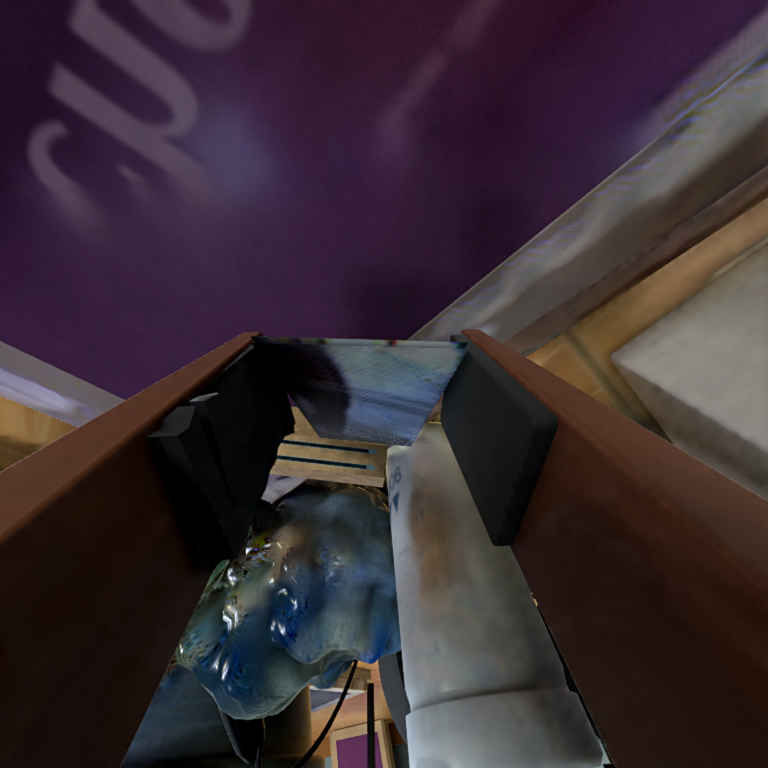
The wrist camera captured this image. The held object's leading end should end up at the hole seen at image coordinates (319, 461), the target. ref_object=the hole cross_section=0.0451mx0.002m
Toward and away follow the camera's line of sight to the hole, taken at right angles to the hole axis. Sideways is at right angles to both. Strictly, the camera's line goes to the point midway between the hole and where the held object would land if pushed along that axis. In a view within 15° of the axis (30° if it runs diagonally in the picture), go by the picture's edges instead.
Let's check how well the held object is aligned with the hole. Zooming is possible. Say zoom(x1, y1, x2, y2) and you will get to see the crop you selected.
zoom(230, 280, 500, 550)
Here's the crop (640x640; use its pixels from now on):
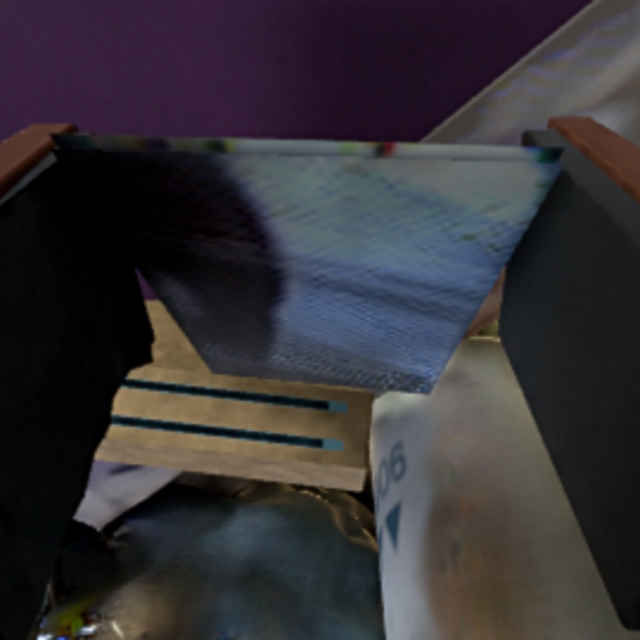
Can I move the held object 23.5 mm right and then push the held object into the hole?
Not yet. That move goes the wrong way. Tilt the held object's rear end 5° farther from the camera, pivoting on its leading end. Shift the held object 23.5 mm left. Then slide it straight in.
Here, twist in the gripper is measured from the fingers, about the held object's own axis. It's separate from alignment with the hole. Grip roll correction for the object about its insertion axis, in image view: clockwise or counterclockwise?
counterclockwise
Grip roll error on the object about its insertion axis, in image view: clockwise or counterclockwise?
clockwise
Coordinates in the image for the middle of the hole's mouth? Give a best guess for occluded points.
[212, 431]
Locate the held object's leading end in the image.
[321, 382]
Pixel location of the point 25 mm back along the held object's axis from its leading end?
[320, 351]
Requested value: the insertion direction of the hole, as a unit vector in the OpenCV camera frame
[-0.04, 0.50, 0.87]
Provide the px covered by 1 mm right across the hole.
5.2
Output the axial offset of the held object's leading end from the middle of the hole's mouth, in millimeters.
3.4
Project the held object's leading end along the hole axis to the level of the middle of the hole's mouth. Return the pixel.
[322, 387]
